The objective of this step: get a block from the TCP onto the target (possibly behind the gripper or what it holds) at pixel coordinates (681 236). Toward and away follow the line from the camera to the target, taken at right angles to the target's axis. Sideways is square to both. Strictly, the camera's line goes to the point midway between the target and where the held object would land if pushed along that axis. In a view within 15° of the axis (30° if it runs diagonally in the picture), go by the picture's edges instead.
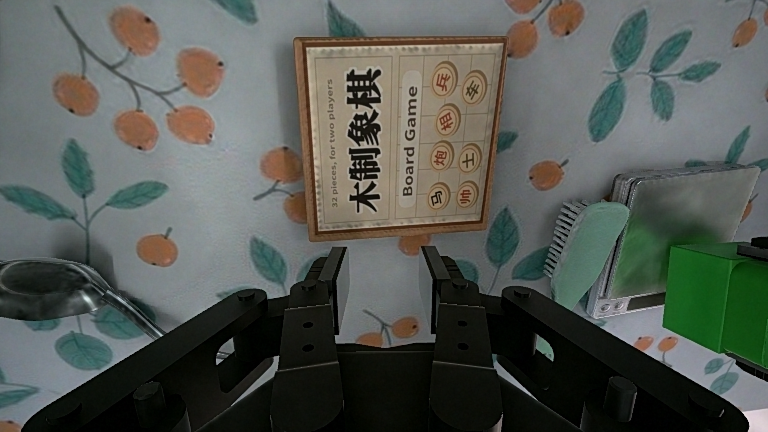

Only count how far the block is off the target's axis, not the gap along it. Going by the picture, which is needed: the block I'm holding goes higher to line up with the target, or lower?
higher

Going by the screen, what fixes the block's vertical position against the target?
Bring it higher

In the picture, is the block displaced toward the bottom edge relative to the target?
Yes

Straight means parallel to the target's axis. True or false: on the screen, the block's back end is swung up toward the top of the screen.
True

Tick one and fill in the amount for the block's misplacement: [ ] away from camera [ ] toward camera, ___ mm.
Away from camera, 28.2 mm

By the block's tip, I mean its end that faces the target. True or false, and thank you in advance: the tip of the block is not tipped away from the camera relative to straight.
False

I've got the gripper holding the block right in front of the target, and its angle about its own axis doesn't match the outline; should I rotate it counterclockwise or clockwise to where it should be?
Rotate it 5° counterclockwise.
